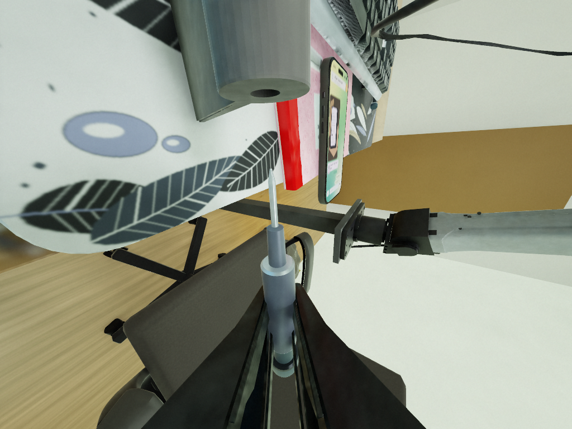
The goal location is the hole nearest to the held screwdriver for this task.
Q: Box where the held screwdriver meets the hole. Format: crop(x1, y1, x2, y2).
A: crop(180, 30, 390, 240)
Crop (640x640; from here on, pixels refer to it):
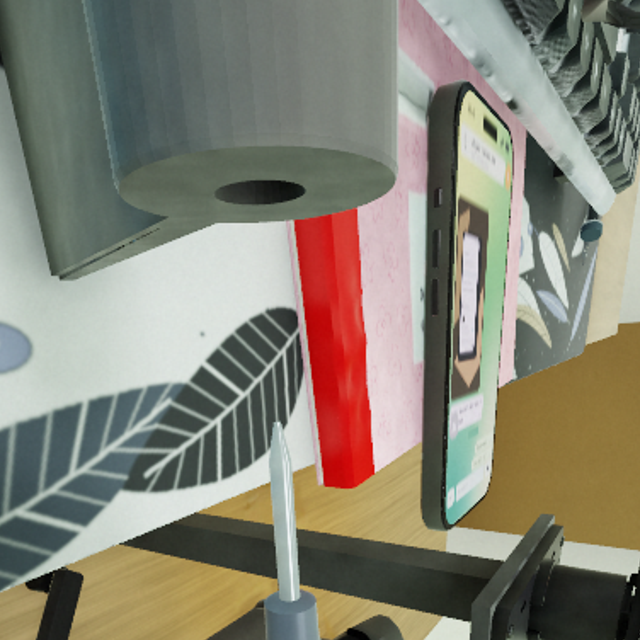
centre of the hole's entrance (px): (260, 193)
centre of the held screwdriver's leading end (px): (277, 422)
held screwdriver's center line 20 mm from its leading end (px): (289, 596)
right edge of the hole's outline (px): (305, 191)
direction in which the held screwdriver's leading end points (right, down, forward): [-0.04, -0.91, -0.41]
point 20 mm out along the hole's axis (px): (280, 434)
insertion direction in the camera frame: [-0.06, -0.92, -0.38]
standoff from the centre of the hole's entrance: 19.1 mm
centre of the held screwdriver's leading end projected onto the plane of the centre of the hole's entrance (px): (257, 198)
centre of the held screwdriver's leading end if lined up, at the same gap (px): (279, 424)
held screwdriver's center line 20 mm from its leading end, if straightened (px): (292, 598)
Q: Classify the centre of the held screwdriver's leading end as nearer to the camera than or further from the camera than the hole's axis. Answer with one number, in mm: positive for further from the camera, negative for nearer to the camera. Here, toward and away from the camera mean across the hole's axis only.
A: 1.7
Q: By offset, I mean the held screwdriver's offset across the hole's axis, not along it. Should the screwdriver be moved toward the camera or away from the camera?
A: toward the camera
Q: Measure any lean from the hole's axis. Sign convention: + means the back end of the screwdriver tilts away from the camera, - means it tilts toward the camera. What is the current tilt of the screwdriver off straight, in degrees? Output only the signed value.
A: +2
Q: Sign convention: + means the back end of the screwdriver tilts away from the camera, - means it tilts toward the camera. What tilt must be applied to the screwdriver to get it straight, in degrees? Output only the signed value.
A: -2
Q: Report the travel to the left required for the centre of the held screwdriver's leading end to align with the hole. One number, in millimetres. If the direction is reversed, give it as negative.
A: -0.2
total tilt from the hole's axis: 2°
